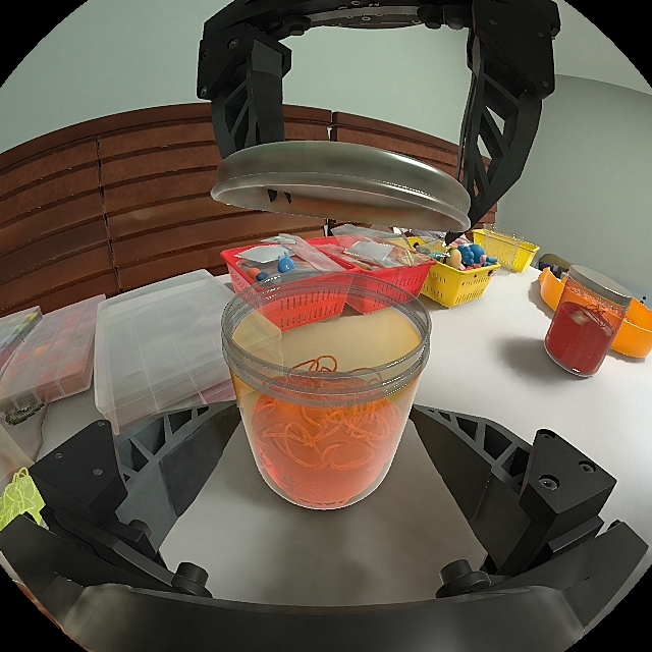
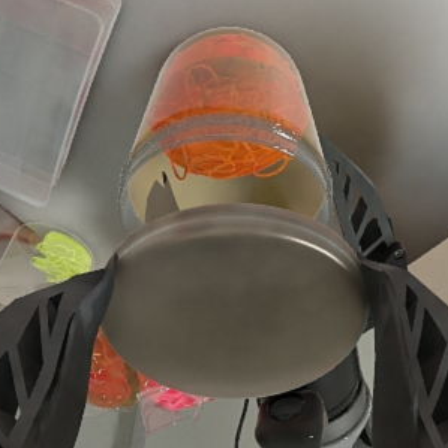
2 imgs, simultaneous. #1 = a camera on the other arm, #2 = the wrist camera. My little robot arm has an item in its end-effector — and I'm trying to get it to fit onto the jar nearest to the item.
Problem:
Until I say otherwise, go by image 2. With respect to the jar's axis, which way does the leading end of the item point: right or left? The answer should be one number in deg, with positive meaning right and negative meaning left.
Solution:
0
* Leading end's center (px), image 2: [232, 312]
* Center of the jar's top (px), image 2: [224, 224]
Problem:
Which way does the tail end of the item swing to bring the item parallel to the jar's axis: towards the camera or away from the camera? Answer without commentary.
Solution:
Away
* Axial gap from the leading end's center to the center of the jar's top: 36 mm
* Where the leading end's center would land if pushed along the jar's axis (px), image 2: [235, 225]
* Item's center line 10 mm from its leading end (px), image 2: [232, 336]
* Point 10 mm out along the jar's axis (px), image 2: [223, 245]
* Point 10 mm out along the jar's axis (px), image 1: [327, 281]
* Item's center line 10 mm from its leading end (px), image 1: [344, 182]
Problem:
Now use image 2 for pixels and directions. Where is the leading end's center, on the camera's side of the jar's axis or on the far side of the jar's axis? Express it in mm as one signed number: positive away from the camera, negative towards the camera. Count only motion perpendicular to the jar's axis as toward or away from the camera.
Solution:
1
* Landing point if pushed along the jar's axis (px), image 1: [336, 308]
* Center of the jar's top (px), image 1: [327, 305]
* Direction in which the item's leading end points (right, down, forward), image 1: [-0.12, 0.95, 0.30]
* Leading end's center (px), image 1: [340, 211]
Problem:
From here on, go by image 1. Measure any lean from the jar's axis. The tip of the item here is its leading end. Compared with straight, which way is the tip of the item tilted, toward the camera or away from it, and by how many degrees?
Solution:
Toward the camera, 14°
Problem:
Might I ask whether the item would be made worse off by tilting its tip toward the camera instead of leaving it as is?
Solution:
Yes
